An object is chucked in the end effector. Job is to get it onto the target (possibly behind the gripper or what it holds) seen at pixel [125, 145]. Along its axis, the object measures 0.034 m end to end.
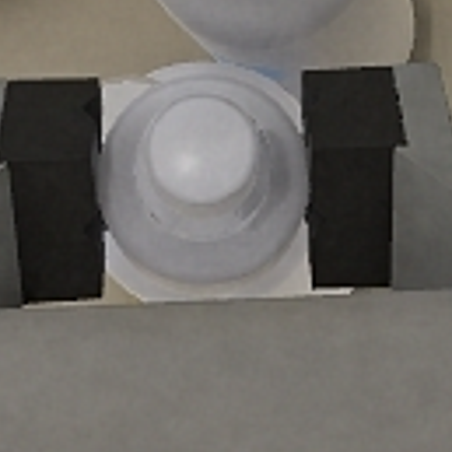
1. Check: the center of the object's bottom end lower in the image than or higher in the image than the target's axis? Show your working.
Leading end at (205, 195), target at (125, 145)
Gap along the axis ≈ 12.3 mm
Pushed straight on, it lands at (224, 205)
Its miss has a component of 61.0 px down in the image
Scale that way ≈ 8.56 px/mm
Offset = 61.0 / 8.56 = 7.1 mm
So: lower
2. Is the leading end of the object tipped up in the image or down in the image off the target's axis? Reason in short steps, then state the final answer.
Leading end at (205, 195)
30 mm back along its center line: (202, 154)
If it were straight, that would be at (147, 166)
The difference has a component of 12.1 px up in the image
At about 10.78 px/mm, that's 12.1 / 10.78 = 1.1 mm
Its back end leans asin(1.1 / 30) = 2° that way, so its leading end points down in the image
So: down
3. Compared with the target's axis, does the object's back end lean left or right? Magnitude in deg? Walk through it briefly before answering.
Leading end at (205, 195)
30 mm back along its center line: (202, 154)
If it were straight, that would be at (147, 166)
The difference has a component of 53.9 px right
At about 10.58 px/mm, that's 53.9 / 10.58 = 5.1 mm
Its back end leans asin(5.1 / 30) = 10° that way, so its leading end points left
So: right, 10°
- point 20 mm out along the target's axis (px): (83, 123)
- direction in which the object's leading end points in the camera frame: [-0.04, 0.27, 0.96]
